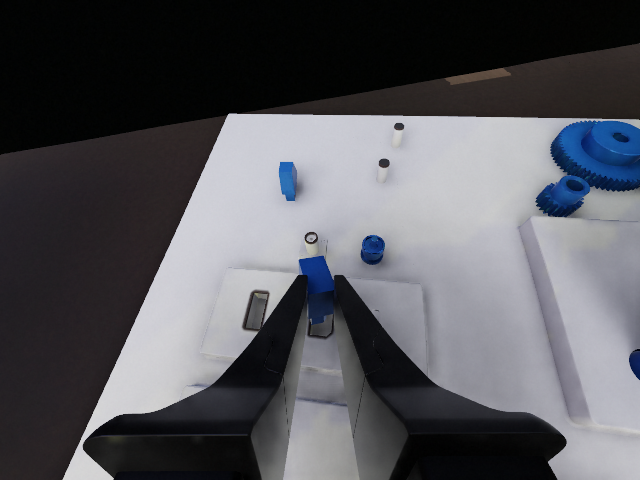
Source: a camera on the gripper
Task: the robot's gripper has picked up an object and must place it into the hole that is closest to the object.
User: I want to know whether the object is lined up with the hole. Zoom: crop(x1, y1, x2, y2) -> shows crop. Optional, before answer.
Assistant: crop(260, 260, 360, 360)
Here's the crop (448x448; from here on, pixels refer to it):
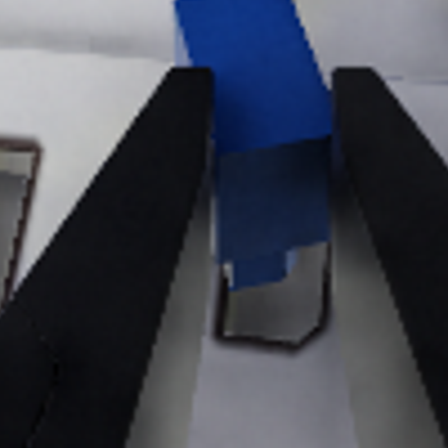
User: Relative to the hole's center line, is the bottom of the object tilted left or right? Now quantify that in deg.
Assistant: 10° left
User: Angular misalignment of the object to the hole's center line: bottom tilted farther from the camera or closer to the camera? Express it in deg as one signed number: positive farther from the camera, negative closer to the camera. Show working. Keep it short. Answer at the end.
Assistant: If it were straight, the object would be seen about 17° from end-on
It's seen about 35° from end-on
Its top leans 35 - 17 = 18° farther from the camera, so its bottom points closer to the camera
Answer: -18
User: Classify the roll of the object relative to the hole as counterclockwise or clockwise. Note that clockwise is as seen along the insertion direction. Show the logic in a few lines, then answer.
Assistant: Across its bottom, its midline runs from (213, 226) to (283, 212)
Matched to the hole, that would run from (213, 215) to (284, 224)
So it's rolled about 21° counterclockwise
Answer: counterclockwise
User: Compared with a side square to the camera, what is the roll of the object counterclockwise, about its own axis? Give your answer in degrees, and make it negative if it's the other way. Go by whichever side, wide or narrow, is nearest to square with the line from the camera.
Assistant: 15
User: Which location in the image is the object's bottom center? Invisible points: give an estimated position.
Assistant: (248, 219)
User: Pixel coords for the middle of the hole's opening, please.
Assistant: (278, 254)
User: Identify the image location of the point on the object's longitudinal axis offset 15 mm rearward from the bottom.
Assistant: (250, 134)
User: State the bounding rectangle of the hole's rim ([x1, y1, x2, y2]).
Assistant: [223, 172, 329, 341]
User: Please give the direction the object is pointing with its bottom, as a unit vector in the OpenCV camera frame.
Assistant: [-0.03, 0.76, 0.65]
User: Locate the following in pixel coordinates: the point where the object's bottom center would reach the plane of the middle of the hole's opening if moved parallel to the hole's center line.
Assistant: (258, 252)
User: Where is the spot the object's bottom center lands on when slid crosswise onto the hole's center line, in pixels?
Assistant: (270, 221)
